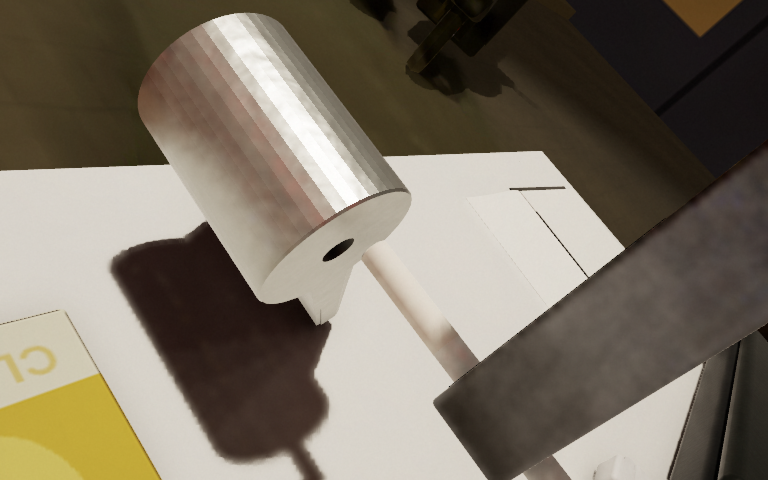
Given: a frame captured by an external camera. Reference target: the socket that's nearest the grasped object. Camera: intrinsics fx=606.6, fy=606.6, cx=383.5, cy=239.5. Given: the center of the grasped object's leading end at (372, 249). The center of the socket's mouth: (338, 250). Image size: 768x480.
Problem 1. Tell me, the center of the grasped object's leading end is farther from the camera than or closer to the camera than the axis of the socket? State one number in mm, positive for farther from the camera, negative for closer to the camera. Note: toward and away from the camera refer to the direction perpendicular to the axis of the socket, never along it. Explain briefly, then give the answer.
Leading end at (372, 249), socket at (338, 250)
Gap along the axis ≈ 5.7 mm
Pushed straight in, it lands at (358, 229)
Its miss has a component of 5.2 px closer to the camera
Scale that way ≈ 1.22 px/mm
Offset = 5.2 / 1.22 = 4.3 mm
=> -4.3
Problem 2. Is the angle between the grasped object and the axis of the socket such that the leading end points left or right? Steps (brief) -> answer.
Leading end at (372, 249)
50 mm back along its center line: (521, 442)
If it were straight, that would be at (514, 445)
The difference has a component of 6.9 px right
At about 5.02 px/mm, that's 6.9 / 5.02 = 1.4 mm
Its tail end leans asin(1.4 / 50) = 2° that way, so its leading end points left
=> left
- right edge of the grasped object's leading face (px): (385, 240)
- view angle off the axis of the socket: 74°
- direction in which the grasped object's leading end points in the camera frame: [-0.59, -0.76, 0.27]
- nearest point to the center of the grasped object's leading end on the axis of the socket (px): (352, 269)
